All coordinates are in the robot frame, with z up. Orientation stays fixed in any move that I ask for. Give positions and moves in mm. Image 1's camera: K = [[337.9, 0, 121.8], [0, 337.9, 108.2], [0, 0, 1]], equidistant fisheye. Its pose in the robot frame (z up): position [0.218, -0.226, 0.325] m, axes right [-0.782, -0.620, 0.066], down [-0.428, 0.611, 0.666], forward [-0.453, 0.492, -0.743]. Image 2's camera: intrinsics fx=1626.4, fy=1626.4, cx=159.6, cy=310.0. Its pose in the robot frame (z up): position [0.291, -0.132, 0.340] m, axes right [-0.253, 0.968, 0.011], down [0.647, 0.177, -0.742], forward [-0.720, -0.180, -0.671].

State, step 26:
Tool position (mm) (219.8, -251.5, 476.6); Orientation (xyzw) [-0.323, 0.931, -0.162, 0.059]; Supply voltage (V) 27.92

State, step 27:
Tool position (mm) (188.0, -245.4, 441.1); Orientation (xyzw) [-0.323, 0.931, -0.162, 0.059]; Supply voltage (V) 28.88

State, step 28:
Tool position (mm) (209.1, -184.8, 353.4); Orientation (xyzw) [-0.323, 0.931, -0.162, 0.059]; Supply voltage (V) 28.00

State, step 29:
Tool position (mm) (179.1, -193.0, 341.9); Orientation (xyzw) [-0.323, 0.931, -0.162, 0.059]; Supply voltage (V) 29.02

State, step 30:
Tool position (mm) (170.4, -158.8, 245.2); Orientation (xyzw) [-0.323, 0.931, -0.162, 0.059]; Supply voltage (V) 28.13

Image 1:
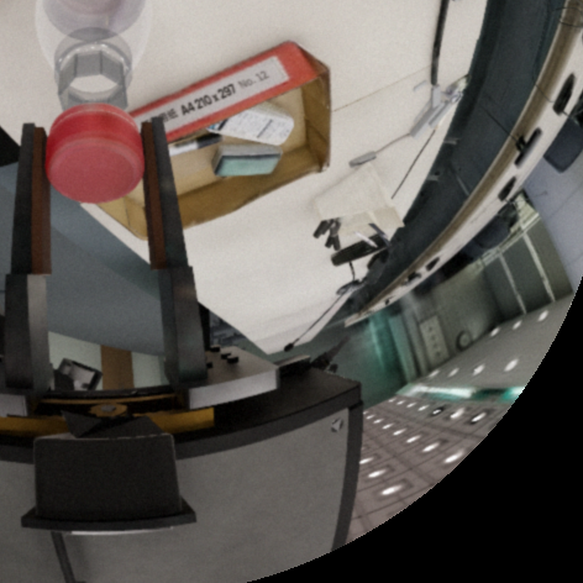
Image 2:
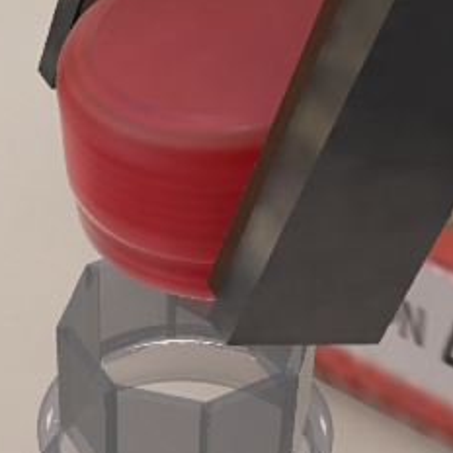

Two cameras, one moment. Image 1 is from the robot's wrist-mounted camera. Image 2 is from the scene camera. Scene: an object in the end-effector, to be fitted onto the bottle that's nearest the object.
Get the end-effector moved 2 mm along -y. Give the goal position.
(170.4, -160.8, 245.2)

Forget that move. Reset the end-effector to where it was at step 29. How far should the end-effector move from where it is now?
(8.7, -34.2, 96.7)

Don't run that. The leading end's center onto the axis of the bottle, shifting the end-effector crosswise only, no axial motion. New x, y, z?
(173.5, -162.7, 245.2)
